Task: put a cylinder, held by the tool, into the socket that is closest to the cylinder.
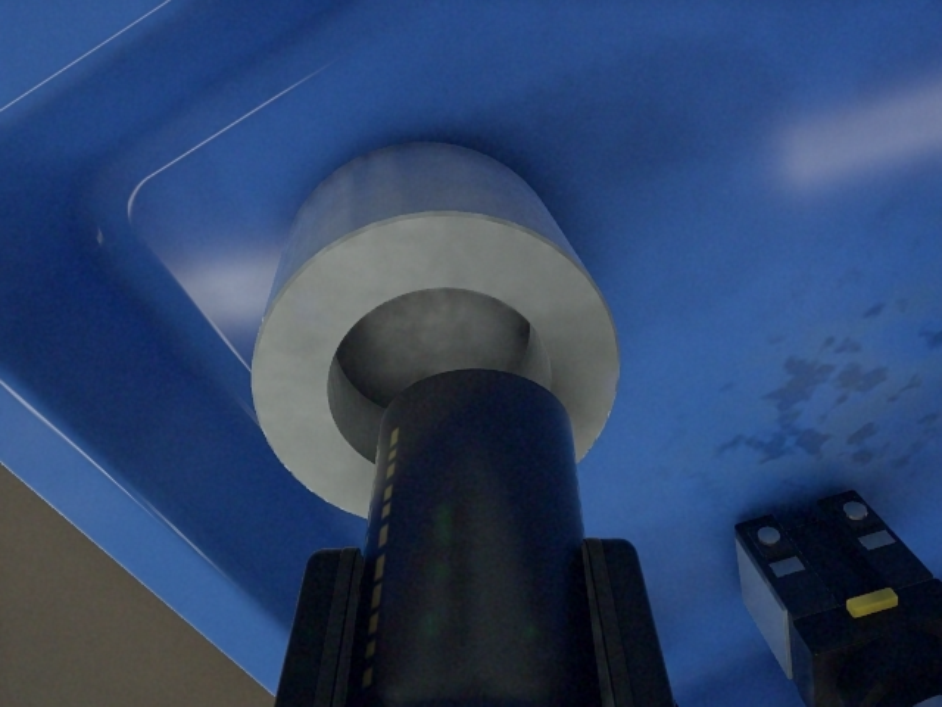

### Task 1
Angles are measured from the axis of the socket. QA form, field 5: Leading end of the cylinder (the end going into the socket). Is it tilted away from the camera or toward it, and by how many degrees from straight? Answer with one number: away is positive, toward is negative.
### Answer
-12°
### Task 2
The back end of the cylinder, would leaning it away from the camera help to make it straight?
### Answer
No
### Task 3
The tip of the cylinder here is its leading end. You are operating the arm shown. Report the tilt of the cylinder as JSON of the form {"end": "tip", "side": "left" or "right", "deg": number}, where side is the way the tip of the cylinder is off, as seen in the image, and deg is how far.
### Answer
{"end": "tip", "side": "right", "deg": 9}
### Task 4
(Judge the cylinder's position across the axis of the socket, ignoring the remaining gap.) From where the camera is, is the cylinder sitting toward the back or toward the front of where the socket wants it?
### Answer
back
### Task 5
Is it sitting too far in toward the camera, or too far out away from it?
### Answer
Too far out away from it
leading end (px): (476, 432)
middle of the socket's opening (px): (441, 390)
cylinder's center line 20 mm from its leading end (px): (475, 541)
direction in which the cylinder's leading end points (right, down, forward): [0.01, -0.68, 0.73]
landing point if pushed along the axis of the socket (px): (472, 417)
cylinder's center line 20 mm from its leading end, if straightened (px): (494, 518)
